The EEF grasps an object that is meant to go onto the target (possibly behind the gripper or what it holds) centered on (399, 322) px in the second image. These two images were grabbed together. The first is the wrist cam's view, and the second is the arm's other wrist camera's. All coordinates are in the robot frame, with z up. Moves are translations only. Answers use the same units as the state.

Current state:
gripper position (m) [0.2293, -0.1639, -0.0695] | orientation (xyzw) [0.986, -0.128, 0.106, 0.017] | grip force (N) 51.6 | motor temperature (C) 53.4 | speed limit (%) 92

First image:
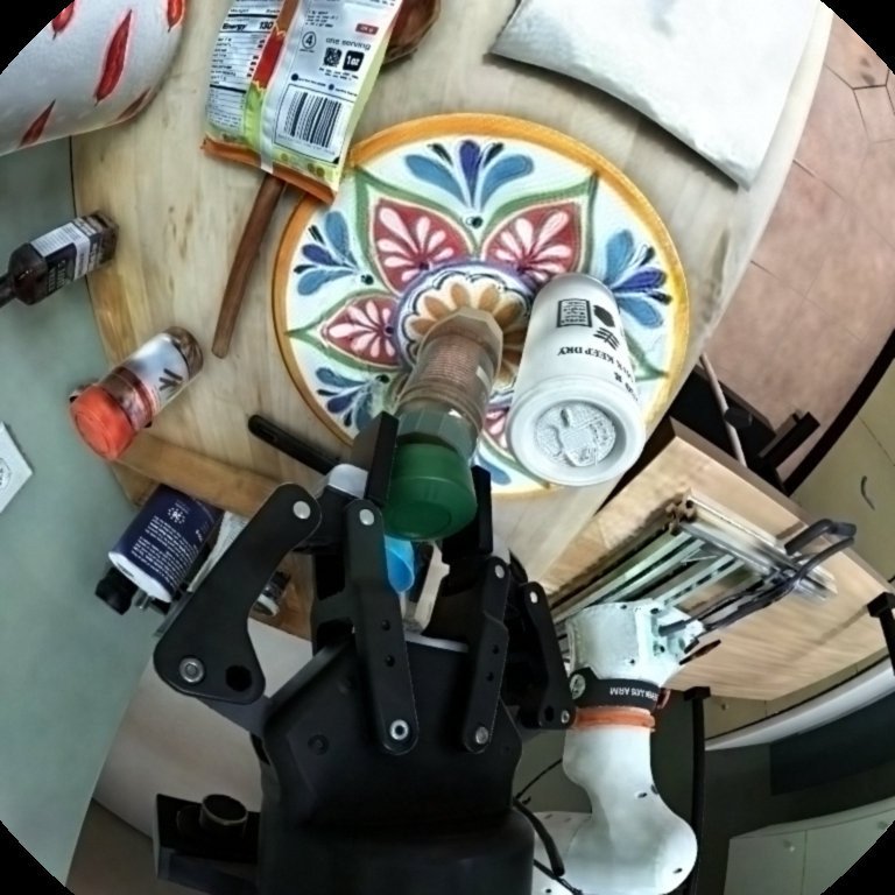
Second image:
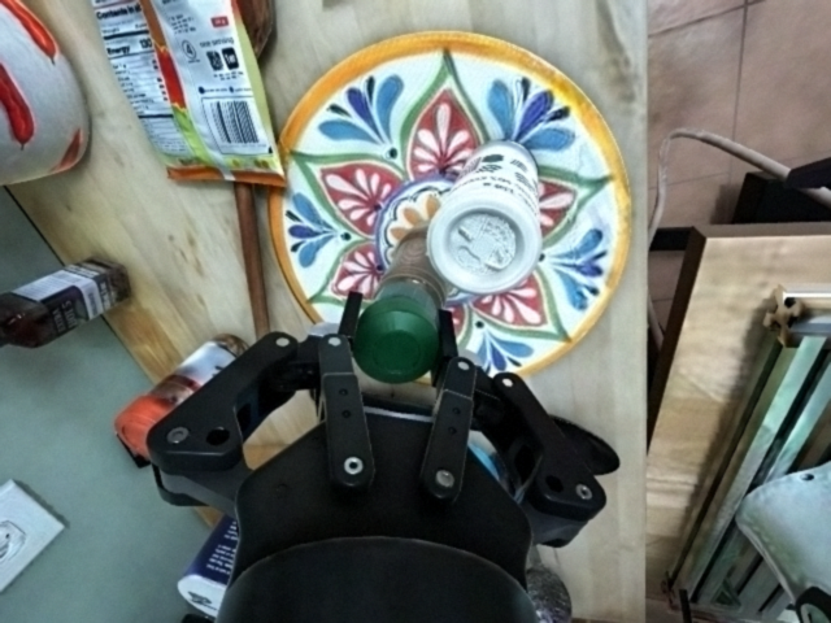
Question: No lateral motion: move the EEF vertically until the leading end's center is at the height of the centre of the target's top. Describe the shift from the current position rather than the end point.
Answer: [0.0000, 0.0000, -0.0091]
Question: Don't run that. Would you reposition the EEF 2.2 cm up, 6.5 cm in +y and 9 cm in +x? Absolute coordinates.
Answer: [0.3193, -0.0989, -0.0475]
